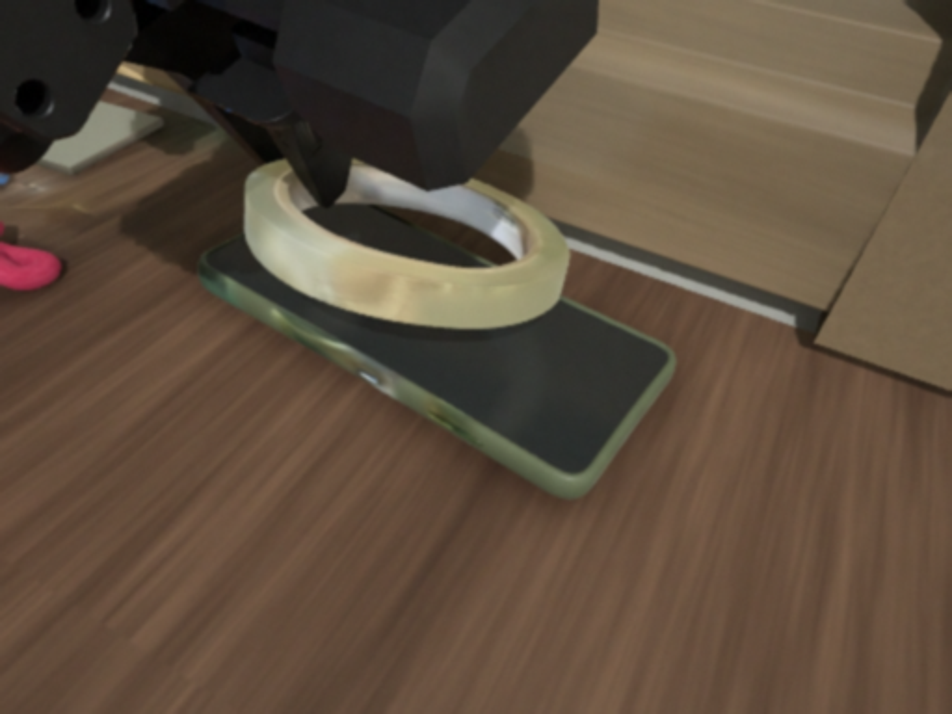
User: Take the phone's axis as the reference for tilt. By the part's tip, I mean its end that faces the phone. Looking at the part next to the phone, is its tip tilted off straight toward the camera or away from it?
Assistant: Its tip is tilted off toward the camera.
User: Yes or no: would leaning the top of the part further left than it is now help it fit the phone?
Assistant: yes
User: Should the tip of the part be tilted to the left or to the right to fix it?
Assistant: The tip should be tilted to the right.
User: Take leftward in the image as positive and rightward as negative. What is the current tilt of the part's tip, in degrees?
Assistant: 8°
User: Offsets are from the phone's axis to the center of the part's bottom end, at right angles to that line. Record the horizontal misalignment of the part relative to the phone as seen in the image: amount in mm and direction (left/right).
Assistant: 8 mm left
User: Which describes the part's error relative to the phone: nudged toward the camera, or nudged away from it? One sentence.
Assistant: It's nudged toward the camera.
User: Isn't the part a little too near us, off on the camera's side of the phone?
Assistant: Yes
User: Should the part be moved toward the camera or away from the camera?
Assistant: away from the camera
